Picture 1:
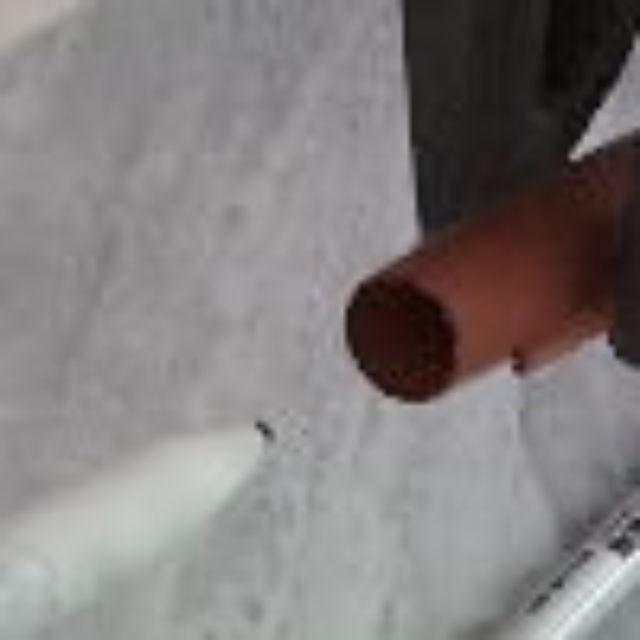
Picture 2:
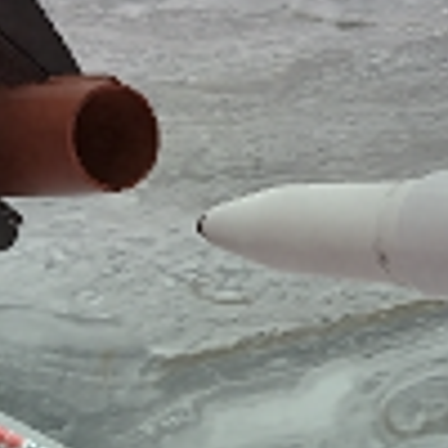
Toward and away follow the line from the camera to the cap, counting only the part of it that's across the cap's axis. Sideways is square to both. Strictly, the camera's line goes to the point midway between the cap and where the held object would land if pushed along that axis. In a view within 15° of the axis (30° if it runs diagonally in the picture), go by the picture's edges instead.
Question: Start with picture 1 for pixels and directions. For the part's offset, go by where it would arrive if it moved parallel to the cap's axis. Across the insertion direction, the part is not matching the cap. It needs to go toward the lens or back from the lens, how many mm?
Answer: Toward the lens, 9.8 mm.
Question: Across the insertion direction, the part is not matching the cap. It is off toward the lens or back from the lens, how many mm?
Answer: Back from the lens, 9.8 mm.
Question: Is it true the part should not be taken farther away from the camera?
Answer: Yes
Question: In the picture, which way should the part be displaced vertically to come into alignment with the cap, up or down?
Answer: Up
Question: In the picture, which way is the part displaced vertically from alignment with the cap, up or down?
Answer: Down
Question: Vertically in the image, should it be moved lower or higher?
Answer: Higher
